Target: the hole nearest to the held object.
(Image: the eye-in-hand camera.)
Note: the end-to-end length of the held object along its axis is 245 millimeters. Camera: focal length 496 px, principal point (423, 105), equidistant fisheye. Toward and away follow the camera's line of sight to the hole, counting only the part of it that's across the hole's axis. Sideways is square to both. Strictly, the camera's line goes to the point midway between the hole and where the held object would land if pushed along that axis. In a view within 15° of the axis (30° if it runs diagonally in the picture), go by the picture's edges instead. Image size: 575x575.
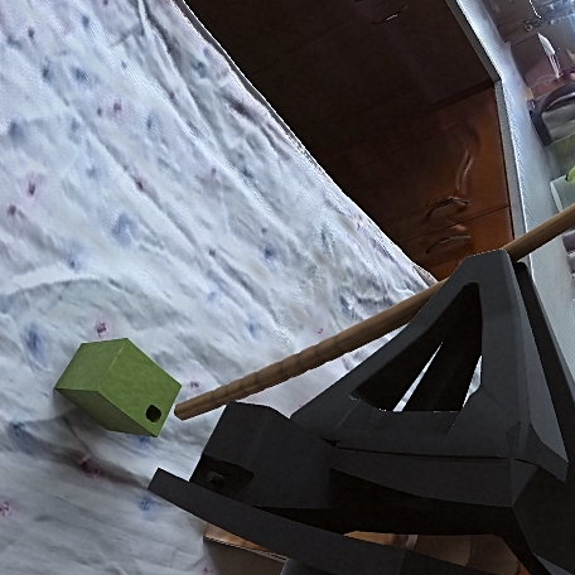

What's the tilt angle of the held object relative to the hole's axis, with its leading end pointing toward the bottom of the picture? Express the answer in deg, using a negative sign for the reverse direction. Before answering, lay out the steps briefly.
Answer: Leading end at (179, 412)
50 mm back along its center line: (253, 383)
If it were straight, that would be at (254, 413)
The difference has a component of 30.2 px toward the top of the picture
At about 2.46 px/mm, that's 30.2 / 2.46 = 12.3 mm
Its back end leans asin(12.3 / 50) = 14° that way, so its leading end points toward the bottom of the picture
So: 14

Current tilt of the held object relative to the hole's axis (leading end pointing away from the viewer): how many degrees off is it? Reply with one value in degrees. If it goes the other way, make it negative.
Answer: -3

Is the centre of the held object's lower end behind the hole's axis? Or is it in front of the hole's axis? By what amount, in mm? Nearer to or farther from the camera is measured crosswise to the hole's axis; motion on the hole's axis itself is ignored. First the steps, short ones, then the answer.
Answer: Leading end at (179, 412), hole at (153, 414)
Gap along the axis ≈ 15.3 mm
Pushed straight in, it lands at (161, 411)
Its miss has a component of 8.4 px away from the viewer
Scale that way ≈ 1.75 px/mm
Offset = 8.4 / 1.75 = 4.8 mm
So: behind, 4.8 mm

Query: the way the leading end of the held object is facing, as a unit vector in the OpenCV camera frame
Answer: [-0.83, 0.55, 0.13]
